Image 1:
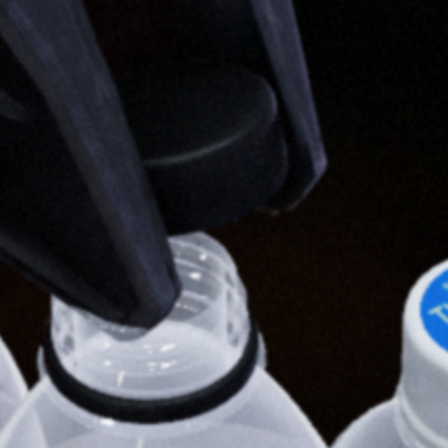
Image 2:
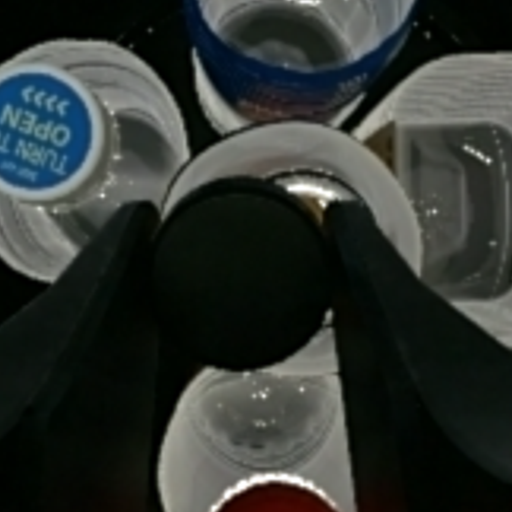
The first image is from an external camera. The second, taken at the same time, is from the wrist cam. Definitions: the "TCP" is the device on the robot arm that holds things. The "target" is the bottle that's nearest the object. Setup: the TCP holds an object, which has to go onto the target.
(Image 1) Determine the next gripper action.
Swing the object's back end 8° right and 8° closer to the camera, pivoting on its leading end. Shift the object 5.2 mm left and 10.1 mm closer to the camera. Then push it straight on.
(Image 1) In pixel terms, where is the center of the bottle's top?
[147, 275]
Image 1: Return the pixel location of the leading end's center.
[181, 180]
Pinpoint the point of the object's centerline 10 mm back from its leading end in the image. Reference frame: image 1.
[168, 118]
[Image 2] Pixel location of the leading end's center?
[240, 266]
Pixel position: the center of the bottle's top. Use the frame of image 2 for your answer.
[304, 252]
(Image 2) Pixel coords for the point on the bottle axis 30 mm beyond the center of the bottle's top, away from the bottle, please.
[317, 257]
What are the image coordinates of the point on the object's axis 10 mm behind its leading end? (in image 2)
[239, 281]
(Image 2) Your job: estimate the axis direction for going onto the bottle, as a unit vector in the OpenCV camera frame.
[0.01, -0.07, 1.00]
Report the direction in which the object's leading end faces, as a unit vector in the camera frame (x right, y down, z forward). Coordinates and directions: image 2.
[0.02, -0.26, 0.96]
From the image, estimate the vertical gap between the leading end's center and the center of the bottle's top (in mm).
8.8
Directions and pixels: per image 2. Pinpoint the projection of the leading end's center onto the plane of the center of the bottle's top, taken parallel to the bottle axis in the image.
[241, 264]
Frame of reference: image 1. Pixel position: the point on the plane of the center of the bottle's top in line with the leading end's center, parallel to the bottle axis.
[182, 229]
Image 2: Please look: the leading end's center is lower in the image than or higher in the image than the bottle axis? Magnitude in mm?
2.1 mm lower
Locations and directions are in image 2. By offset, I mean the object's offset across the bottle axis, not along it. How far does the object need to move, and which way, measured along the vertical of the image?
2.1 mm toward the top
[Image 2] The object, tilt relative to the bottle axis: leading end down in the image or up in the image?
Up
